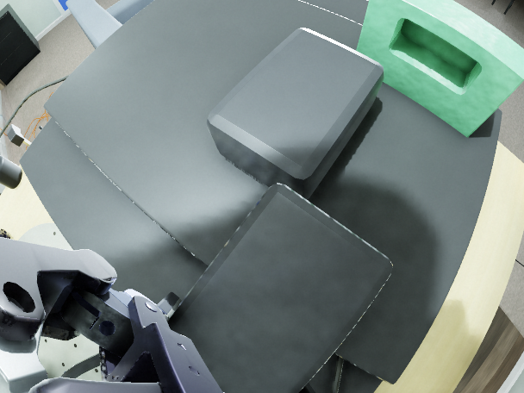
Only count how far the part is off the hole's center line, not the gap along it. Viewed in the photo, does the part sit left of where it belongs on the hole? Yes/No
Yes

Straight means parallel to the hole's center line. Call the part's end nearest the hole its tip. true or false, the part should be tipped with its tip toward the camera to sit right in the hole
false

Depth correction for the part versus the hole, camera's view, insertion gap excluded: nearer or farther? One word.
nearer

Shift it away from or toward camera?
Toward
